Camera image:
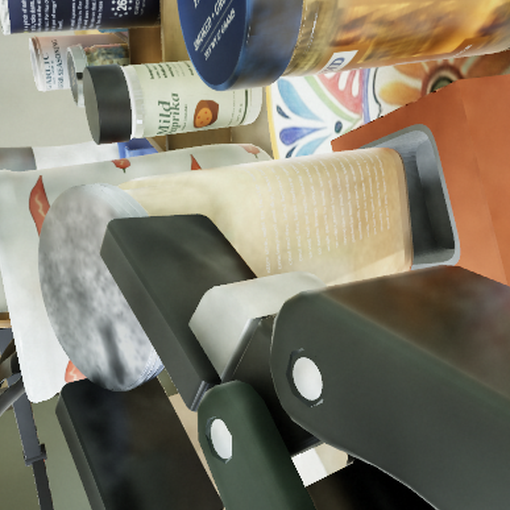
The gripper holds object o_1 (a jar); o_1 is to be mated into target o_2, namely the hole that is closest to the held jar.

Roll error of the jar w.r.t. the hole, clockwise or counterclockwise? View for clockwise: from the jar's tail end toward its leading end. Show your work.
Across its leading end, its midline runs from (347, 151) to (360, 273)
Matched to the hole, that would run from (338, 153) to (369, 273)
So it's rolled about 10° clockwise
Answer: Clockwise
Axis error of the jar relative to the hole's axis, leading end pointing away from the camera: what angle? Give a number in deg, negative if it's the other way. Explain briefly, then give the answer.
If it were straight, the jar would be seen about 56° from end-on
It's seen about 32° from end-on
Its tail end leans 56 - 32 = 24° toward the camera, so its leading end points away from the camera
Answer: +24
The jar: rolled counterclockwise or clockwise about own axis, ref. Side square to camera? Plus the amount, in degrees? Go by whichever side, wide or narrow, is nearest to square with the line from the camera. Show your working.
Across its leading end, its midline runs from (347, 151) to (360, 273)
Square to the camera, that would run from (335, 154) to (371, 272)
So it's rolled about 13° clockwise
Answer: Clockwise, 13°
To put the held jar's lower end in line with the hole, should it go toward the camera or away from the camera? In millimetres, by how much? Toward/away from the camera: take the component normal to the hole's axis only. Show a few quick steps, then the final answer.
Leading end at (353, 212), hole at (399, 202)
Gap along the axis ≈ 19.7 mm
Pushed straight in, it lands at (398, 203)
Its miss has a component of 0.8 px away from the camera
Scale that way ≈ 1.79 px/mm
Offset = 0.8 / 1.79 = 0.4 mm
Answer: Toward, 0.4 mm
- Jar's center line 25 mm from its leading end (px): (312, 225)
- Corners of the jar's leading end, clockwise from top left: (297, 156), (405, 144), (417, 276), (310, 270)
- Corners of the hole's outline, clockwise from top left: (351, 155), (427, 124), (460, 261), (376, 267)
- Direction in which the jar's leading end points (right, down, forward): [0.65, -0.14, 0.75]
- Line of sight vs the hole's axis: 52°
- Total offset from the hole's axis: 0.5 mm
